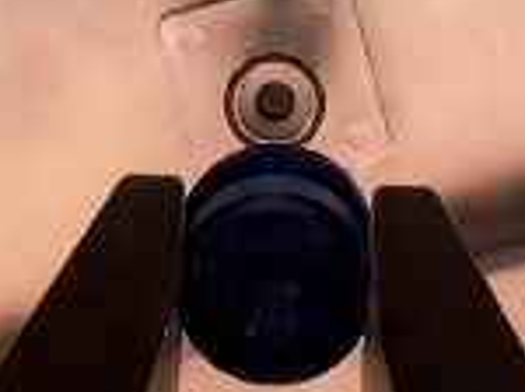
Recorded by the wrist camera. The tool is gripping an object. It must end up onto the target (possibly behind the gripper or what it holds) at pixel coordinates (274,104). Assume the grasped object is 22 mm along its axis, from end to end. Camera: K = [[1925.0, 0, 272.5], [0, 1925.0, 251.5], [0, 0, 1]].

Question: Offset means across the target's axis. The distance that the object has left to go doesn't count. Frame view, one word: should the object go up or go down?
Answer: up

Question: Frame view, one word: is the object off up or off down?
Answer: down

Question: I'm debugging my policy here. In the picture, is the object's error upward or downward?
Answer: Downward

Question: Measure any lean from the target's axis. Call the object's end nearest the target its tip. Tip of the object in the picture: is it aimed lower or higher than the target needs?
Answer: higher

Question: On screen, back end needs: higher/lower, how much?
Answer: Higher, 4°

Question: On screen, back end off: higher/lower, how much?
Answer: Lower, 4°
